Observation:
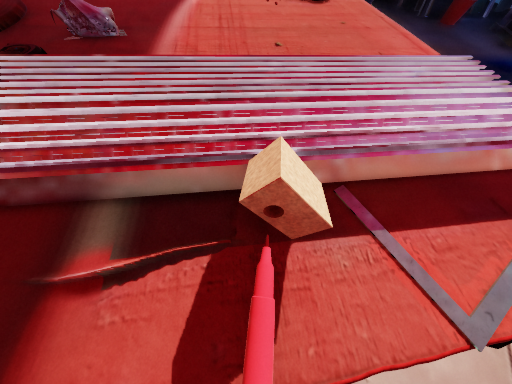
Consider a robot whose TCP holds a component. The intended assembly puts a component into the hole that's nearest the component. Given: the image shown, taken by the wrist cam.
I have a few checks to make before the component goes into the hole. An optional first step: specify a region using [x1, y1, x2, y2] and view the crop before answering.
[170, 160, 350, 340]
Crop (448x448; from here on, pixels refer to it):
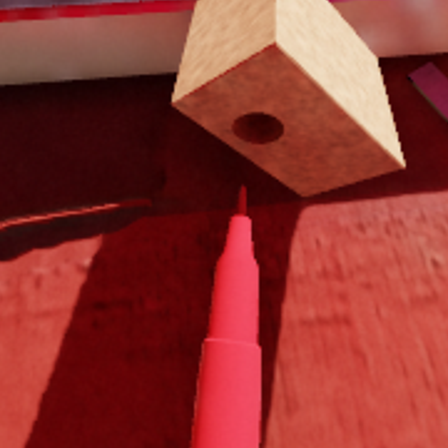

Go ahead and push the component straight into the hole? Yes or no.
No. Swing the component's tail end 5° toward the camera, pivoting on its leading end. Shift the component 3.1 mm right and 7.4 mm away from the camera. Then push it straight in.

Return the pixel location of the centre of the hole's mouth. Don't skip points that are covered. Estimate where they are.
(257, 129)

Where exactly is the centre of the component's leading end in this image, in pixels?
(242, 185)

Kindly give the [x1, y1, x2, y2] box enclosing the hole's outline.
[231, 112, 284, 144]

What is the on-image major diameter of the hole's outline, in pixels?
53

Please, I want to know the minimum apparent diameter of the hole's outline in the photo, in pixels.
31

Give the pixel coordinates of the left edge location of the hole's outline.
(231, 127)

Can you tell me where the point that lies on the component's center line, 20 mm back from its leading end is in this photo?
(236, 277)

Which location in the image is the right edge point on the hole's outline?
(284, 130)

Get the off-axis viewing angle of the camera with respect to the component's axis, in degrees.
67

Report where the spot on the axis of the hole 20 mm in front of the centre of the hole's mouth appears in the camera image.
(255, 192)

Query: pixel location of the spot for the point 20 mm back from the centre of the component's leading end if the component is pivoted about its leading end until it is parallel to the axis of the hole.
(236, 275)

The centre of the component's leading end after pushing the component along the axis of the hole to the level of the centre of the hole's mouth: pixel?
(247, 112)

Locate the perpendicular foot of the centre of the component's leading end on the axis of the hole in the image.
(254, 200)
